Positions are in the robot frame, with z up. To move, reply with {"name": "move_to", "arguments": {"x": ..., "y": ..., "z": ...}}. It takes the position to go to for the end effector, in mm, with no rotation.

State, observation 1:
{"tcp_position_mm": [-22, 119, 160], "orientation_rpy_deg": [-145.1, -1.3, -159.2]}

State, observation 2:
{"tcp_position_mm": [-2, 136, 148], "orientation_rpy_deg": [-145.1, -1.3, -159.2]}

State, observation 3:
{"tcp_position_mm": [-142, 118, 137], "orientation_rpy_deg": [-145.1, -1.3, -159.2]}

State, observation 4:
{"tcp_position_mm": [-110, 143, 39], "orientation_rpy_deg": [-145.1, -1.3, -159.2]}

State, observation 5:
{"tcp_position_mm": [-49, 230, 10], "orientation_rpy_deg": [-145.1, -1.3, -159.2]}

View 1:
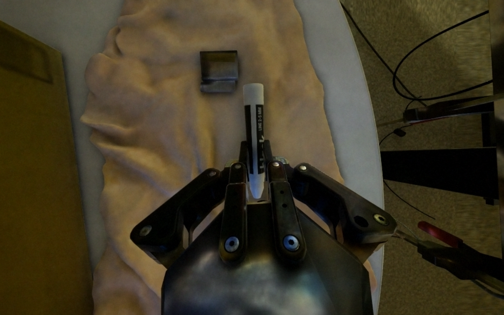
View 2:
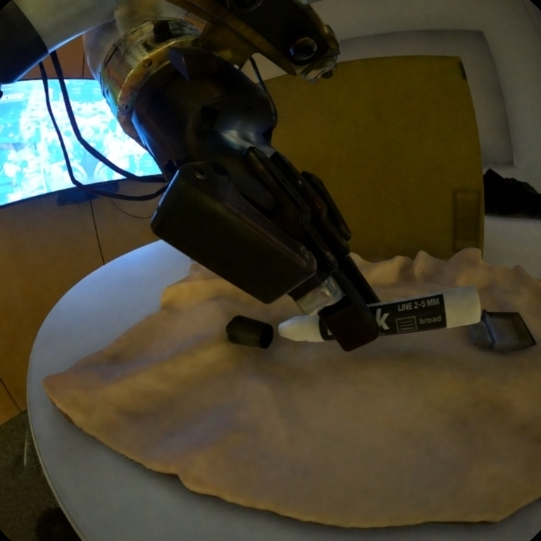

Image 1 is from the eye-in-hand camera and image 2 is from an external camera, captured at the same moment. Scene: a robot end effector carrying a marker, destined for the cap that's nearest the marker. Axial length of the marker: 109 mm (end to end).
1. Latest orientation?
[-145.1, -1.3, -159.2]
